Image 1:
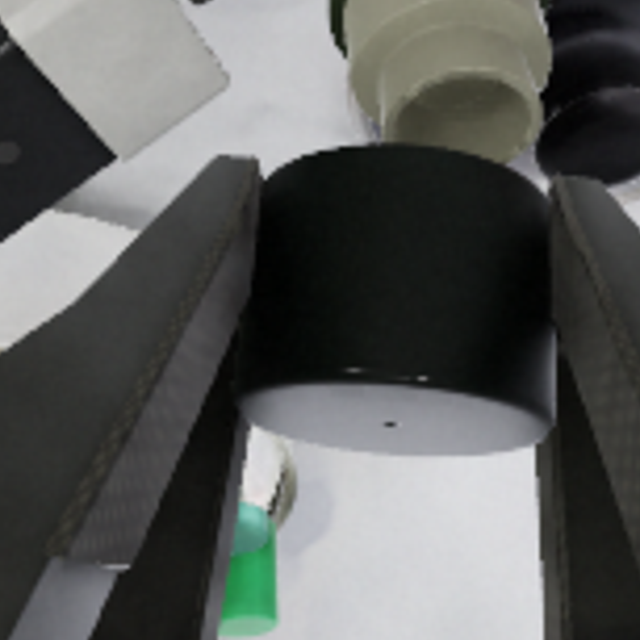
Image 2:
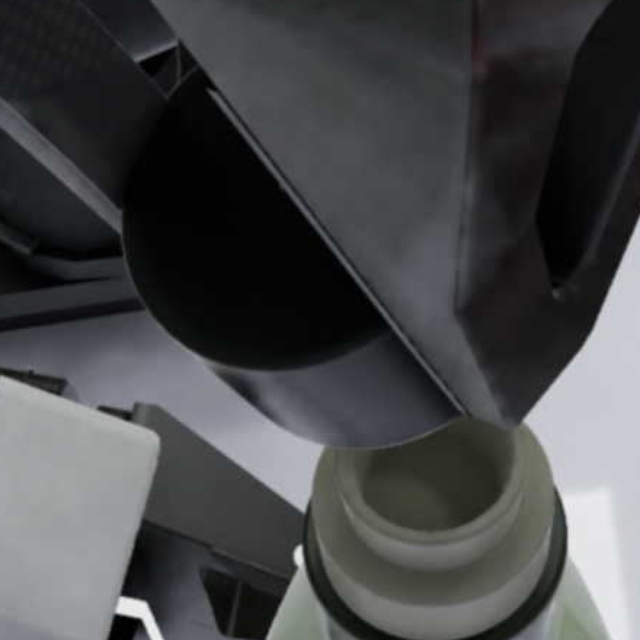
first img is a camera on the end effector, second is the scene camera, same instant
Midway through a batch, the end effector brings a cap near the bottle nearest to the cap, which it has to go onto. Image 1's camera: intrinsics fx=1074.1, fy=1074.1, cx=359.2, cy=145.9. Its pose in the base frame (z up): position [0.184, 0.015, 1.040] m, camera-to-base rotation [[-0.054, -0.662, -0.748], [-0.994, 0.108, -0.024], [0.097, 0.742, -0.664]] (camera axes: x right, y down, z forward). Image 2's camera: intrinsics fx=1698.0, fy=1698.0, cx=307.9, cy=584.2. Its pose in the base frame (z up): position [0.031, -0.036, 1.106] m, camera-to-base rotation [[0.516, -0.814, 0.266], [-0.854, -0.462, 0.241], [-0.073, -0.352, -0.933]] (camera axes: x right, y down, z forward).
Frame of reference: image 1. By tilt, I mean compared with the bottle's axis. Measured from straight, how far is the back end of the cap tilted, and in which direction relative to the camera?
13°, away from the camera

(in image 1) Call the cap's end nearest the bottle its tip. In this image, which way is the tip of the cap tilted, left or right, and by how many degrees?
Right, 12 degrees

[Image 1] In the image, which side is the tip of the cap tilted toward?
Right

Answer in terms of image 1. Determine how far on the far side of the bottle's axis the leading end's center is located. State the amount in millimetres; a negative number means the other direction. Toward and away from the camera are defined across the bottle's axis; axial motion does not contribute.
-7

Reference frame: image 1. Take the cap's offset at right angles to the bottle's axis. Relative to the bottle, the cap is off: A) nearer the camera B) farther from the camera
A
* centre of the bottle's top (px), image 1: (463, 128)
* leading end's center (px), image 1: (404, 210)
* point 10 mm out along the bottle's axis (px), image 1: (478, 194)
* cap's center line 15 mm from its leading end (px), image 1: (395, 352)
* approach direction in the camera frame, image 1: [-0.10, -0.74, 0.66]
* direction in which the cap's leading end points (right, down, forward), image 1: [0.08, -0.89, 0.46]
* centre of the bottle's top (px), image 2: (431, 454)
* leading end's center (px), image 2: (377, 291)
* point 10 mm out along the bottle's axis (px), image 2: (430, 407)
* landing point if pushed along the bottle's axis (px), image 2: (382, 370)
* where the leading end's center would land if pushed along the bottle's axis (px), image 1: (387, 103)
